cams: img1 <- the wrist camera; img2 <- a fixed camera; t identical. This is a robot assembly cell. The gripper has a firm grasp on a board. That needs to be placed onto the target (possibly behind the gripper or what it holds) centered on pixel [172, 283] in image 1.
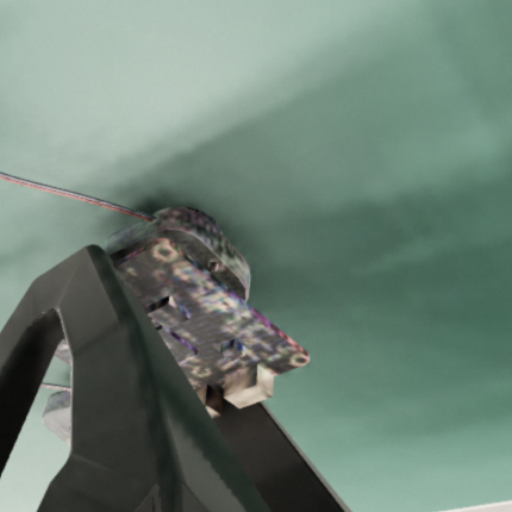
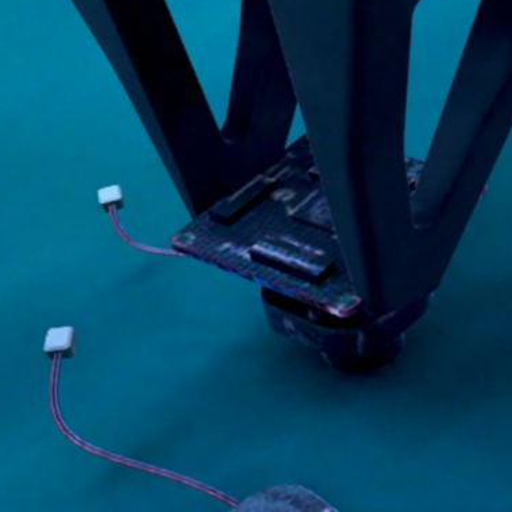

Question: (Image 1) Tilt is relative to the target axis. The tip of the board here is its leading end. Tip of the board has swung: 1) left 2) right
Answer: 1

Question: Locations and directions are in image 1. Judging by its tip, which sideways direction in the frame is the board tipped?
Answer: Left
